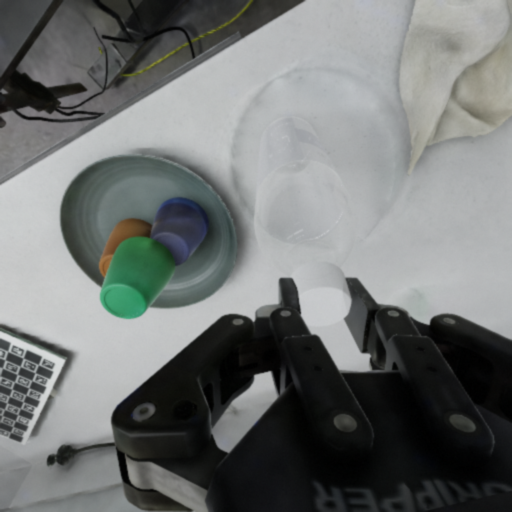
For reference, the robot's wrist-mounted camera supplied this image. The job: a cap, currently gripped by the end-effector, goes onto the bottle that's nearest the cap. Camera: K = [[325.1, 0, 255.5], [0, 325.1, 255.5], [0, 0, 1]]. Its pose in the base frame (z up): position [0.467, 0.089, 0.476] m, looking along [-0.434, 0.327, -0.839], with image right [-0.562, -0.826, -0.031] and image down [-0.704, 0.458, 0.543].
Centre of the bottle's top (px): (313, 264)
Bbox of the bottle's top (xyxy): [284, 239, 342, 287]
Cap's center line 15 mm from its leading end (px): (320, 304)
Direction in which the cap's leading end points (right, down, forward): [0.00, -0.65, 0.76]
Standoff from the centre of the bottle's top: 18.8 mm
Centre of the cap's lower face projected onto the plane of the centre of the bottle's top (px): (312, 262)
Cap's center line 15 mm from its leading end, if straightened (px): (320, 301)

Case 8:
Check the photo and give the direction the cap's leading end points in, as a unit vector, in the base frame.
[0.13, -0.05, -0.99]

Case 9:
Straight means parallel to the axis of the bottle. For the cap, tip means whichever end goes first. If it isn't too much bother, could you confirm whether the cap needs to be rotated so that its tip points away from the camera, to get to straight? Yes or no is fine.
Yes

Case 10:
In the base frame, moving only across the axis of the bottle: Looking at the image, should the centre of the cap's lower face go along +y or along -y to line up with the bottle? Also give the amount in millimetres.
+y, 0.3 mm

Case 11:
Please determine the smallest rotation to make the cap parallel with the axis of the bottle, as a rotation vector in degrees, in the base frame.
[3, 8, 0]

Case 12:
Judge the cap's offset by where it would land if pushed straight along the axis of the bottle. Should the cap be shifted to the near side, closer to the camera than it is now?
No

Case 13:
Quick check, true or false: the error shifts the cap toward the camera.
True
